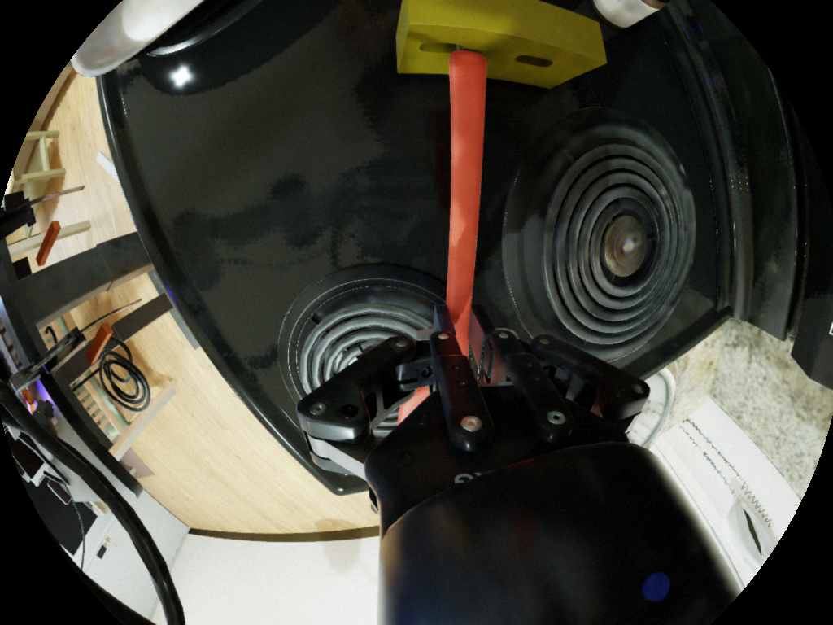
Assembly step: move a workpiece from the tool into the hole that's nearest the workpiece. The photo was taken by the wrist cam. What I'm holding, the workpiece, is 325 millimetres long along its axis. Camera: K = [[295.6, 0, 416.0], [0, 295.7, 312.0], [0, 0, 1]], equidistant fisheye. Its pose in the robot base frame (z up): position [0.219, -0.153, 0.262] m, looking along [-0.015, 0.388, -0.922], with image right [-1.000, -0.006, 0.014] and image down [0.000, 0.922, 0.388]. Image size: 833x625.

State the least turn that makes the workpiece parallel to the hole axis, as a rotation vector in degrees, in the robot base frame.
[1, 0, 4]

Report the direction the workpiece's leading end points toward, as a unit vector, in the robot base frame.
[-0.01, -1.00, 0.02]

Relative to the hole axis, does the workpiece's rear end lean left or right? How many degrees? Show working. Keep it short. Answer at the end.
Leading end at x=467, y=52
50 mm back along its center line: x=467, y=136
If it were straight, that would be at x=474, y=136
The difference has a component of 7.0 px left
At about 1.96 px/mm, that's 7.0 / 1.96 = 3.6 mm
Its rear end leans asin(3.6 / 50) = 4° that way, so its leading end points right
So: Left, 4 degrees

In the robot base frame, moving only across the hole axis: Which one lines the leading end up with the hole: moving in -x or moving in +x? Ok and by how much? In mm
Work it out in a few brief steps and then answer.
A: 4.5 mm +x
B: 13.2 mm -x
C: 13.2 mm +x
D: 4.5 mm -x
Move right ≈ -13.5 mm, along [-0.98, -0.06, 0.17]
Move away from the camera ≈ -0.1 mm, along [-0.17, -0.01, -0.99]
x: -13.5 × -0.98 + -0.1 × -0.17 = 13.2 mm
So: C

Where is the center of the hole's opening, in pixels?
x=441, y=47

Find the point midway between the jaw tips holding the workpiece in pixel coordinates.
x=457, y=319

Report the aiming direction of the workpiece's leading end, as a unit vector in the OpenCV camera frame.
[0.02, -0.91, -0.40]

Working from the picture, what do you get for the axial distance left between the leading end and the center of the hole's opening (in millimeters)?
3.8 mm

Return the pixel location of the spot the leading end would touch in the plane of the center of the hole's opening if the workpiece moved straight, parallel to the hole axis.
x=467, y=47

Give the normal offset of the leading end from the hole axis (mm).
13.5 mm
